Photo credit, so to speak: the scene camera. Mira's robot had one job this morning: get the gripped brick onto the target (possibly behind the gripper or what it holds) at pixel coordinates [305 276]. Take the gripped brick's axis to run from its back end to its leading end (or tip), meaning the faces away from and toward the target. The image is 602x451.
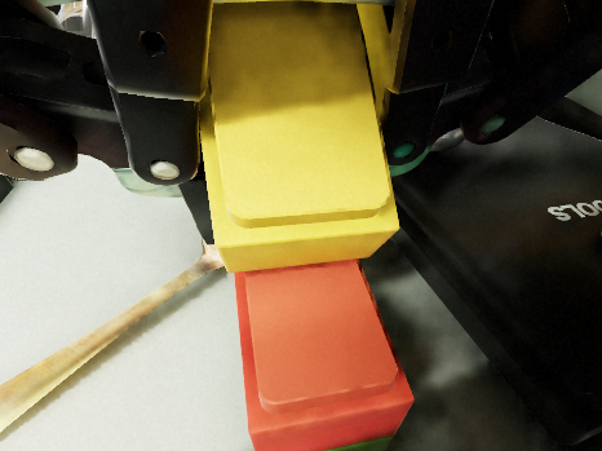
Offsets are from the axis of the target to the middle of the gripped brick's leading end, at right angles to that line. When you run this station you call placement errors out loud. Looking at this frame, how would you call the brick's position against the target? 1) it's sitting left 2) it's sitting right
1
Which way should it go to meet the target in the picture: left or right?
Right
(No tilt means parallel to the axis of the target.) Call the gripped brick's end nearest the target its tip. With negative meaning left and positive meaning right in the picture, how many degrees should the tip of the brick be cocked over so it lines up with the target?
5°
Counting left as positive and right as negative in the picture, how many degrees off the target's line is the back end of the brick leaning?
-5°
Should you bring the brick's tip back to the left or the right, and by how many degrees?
The right, 5°
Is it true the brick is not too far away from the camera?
No
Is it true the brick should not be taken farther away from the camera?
Yes
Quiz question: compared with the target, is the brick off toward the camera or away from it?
Away from it
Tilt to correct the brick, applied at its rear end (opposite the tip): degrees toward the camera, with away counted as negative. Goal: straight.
-32°
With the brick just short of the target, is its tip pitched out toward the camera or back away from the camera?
Back away from the camera
